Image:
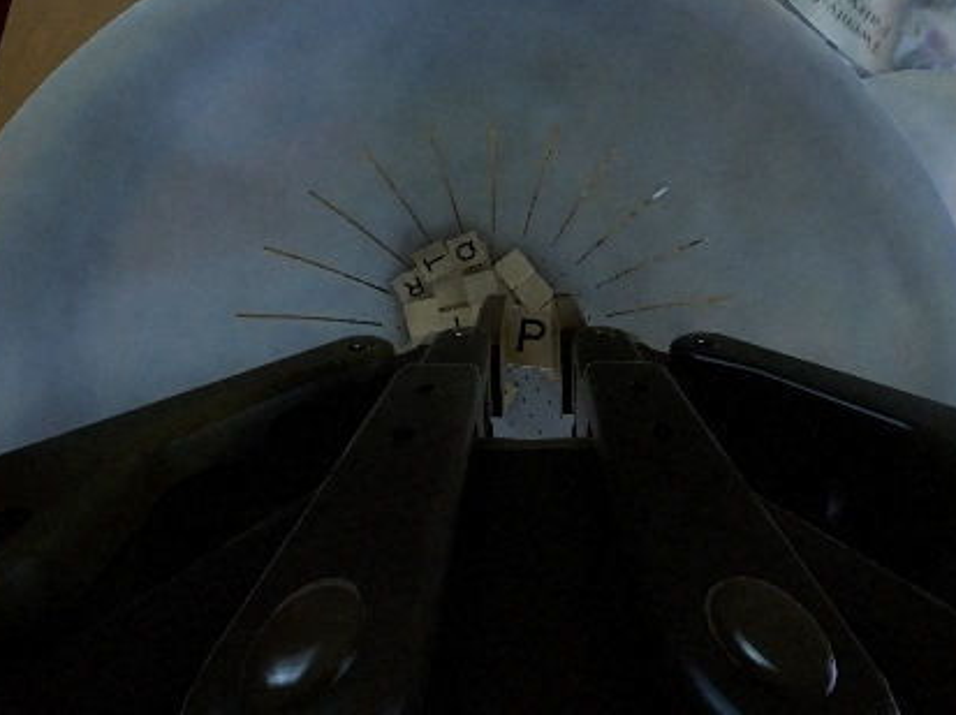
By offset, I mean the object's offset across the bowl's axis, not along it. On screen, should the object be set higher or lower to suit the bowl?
lower
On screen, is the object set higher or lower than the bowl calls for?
higher
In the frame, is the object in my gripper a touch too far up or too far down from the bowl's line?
up
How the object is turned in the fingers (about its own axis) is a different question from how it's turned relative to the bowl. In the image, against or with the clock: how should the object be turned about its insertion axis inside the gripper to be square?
against the clock
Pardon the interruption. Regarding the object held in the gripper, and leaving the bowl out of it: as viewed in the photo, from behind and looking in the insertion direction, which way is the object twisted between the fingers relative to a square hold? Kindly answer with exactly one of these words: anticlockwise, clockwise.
clockwise
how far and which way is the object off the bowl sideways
10.3 mm right
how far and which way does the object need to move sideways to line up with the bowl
10.3 mm left
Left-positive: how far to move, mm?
10.3 mm
